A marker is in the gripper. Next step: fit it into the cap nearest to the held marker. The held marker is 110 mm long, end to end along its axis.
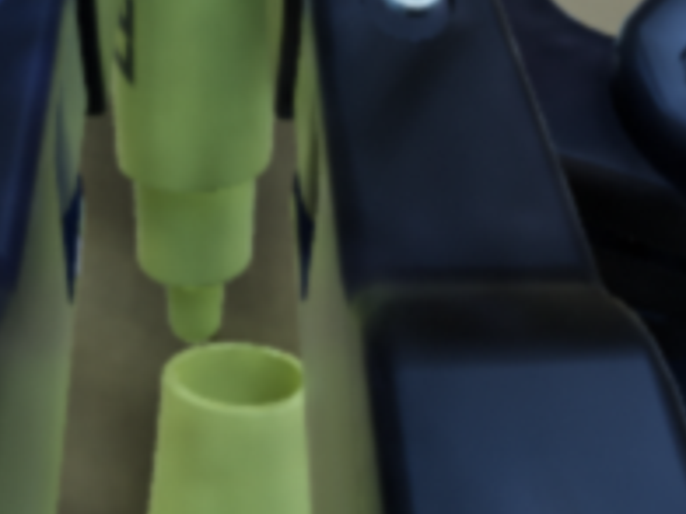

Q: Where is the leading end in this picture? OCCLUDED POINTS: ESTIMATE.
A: (195, 344)
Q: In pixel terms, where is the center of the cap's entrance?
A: (239, 374)
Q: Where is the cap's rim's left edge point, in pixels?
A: (176, 370)
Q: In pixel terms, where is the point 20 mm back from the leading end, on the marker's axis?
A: (194, 147)
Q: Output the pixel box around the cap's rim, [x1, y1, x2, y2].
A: [176, 347, 302, 405]
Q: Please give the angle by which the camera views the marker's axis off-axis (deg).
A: 58
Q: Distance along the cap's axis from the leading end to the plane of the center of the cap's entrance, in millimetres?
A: 2.5 mm
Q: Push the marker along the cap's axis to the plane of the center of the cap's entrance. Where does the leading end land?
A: (193, 372)
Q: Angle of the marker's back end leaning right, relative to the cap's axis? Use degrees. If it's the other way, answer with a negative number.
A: -3
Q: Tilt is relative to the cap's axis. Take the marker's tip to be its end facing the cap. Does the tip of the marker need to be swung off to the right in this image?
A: No.
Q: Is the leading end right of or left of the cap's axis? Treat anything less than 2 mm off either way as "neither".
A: Left
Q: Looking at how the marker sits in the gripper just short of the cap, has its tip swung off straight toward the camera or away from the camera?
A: Its tip has swung 13° away from the camera.
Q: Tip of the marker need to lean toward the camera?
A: Yes
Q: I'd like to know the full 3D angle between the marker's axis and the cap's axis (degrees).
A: 13
